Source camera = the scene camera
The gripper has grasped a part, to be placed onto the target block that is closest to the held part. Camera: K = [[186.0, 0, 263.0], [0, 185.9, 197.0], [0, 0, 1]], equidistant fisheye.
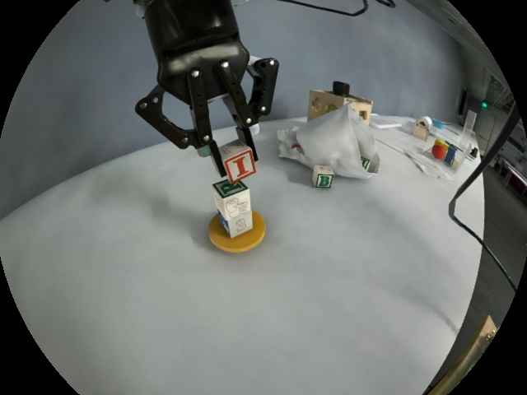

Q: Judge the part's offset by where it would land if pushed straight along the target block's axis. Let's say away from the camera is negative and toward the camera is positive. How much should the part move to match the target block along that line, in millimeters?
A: +18.2 mm
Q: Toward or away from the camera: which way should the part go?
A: Toward the camera
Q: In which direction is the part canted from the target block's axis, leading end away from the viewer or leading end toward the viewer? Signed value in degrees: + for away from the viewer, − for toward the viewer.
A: 6
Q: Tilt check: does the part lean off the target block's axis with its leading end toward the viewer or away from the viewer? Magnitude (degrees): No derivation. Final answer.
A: 6 degrees away
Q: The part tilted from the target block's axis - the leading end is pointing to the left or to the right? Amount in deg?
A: 10 degrees right
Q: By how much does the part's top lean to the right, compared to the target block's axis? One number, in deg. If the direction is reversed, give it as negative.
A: -10
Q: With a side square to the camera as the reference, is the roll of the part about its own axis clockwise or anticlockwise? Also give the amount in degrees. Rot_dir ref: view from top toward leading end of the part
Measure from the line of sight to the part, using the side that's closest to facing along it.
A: 15 degrees anticlockwise
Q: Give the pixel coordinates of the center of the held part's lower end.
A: (238, 171)
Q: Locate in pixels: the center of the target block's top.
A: (229, 186)
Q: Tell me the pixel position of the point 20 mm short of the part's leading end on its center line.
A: (234, 156)
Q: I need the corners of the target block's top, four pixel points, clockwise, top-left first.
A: (211, 184), (236, 175), (250, 188), (222, 199)
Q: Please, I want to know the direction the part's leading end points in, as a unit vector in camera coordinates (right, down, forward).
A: [0.15, 0.69, 0.71]
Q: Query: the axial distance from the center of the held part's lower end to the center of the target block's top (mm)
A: 5.4
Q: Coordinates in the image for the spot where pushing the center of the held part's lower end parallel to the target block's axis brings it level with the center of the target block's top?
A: (238, 175)
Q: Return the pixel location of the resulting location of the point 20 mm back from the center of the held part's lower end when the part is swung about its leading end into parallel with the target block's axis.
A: (237, 155)
